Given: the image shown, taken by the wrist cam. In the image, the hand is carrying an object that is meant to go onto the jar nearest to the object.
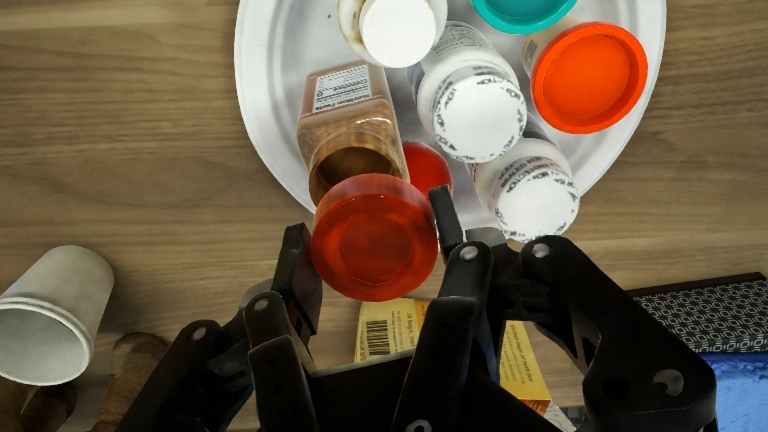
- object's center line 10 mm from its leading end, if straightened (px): (375, 244)
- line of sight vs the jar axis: 29°
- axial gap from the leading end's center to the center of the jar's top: 2.2 cm
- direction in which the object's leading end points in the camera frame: [-0.02, -0.49, 0.87]
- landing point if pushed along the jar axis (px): (372, 198)
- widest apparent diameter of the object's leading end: 122 px
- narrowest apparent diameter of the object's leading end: 106 px
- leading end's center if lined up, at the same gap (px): (357, 216)
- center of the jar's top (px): (356, 186)
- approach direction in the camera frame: [-0.06, -0.53, 0.85]
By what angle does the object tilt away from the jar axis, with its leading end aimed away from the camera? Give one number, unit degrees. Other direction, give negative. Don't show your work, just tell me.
2
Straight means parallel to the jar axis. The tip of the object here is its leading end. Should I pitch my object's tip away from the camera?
No.
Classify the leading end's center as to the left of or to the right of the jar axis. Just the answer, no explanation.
right
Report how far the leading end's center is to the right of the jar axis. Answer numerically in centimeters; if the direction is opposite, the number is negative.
0.6
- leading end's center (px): (374, 228)
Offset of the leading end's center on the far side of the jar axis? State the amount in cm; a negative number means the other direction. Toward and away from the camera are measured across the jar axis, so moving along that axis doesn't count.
0.6
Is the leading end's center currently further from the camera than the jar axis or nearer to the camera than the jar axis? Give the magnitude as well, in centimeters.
0.6 cm further
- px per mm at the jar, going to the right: 2.6
